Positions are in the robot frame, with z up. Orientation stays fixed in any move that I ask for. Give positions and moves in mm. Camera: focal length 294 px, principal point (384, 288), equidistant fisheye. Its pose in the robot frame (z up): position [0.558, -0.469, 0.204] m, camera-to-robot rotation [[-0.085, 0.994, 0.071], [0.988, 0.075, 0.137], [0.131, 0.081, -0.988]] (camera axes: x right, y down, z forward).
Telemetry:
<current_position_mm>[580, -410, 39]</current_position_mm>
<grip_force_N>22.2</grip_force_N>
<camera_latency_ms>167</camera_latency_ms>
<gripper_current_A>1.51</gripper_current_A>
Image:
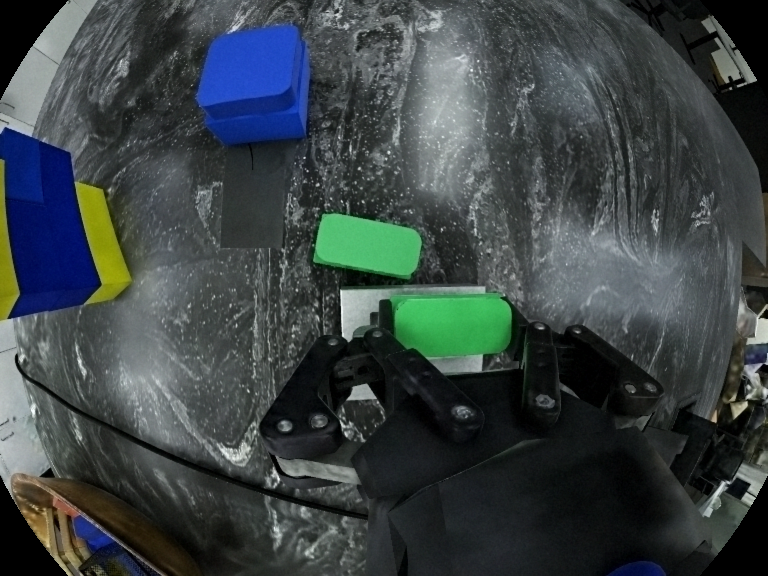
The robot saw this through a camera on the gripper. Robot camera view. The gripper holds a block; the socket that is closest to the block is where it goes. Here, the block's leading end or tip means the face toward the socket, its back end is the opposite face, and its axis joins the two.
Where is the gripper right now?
[580, -410, 39]
